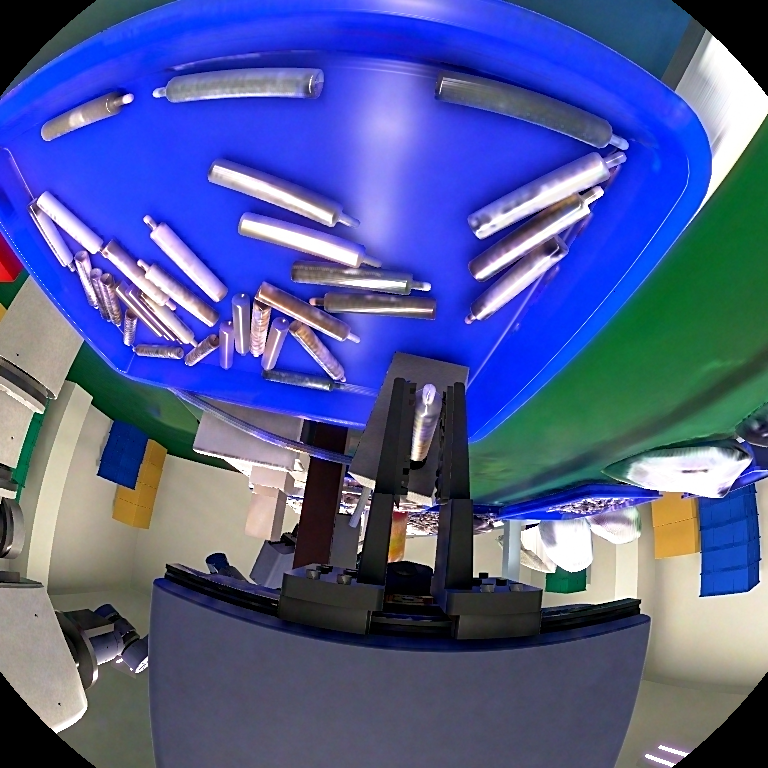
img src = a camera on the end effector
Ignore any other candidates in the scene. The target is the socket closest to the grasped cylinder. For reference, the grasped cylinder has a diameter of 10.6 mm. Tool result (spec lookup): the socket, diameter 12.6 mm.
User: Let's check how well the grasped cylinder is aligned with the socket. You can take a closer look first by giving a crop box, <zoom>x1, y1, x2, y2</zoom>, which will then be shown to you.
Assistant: <zoom>380, 390, 480, 490</zoom>
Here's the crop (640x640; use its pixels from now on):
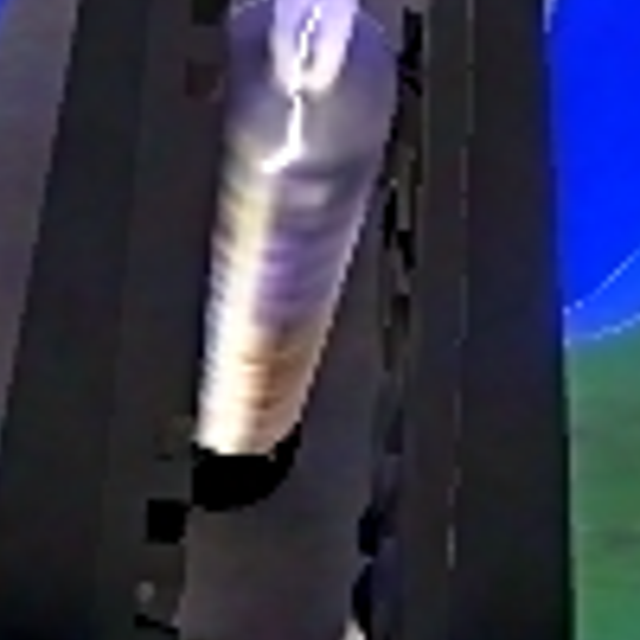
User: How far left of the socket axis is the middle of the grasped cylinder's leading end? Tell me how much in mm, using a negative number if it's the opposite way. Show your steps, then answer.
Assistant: Leading end at (236, 389), socket at (222, 436)
Gap along the axis ≈ 14.2 mm
Pushed straight in, it lands at (246, 440)
Its miss has a component of 23.0 px right
Scale that way ≈ 12.11 px/mm
Offset = 23.0 / 12.11 = 1.9 mm
Answer: -1.9
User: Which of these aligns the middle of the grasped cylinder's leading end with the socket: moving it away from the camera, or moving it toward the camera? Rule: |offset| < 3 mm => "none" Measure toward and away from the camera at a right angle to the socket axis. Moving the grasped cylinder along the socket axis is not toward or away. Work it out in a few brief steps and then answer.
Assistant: Leading end at (236, 389), socket at (222, 436)
Gap along the axis ≈ 14.2 mm
Pushed straight in, it lands at (246, 440)
Its miss has a component of 9.5 px toward the camera
Scale that way ≈ 11.51 px/mm
Offset = 9.5 / 11.51 = 0.8 mm
Answer: none
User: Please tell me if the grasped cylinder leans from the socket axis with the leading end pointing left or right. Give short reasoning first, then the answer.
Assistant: Leading end at (236, 389)
50 mm back along its center line: (292, 115)
If it were straight, that would be at (178, 118)
The difference has a component of 111.7 px right
At about 18.23 px/mm, that's 111.7 / 18.23 = 6.1 mm
Its rear end leans asin(6.1 / 50) = 7° that way, so its leading end points left
Answer: Left
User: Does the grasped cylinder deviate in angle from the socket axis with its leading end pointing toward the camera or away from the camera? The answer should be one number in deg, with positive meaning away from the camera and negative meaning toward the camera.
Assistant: 1
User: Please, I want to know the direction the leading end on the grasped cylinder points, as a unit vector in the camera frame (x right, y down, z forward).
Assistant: [0.03, 0.48, 0.87]
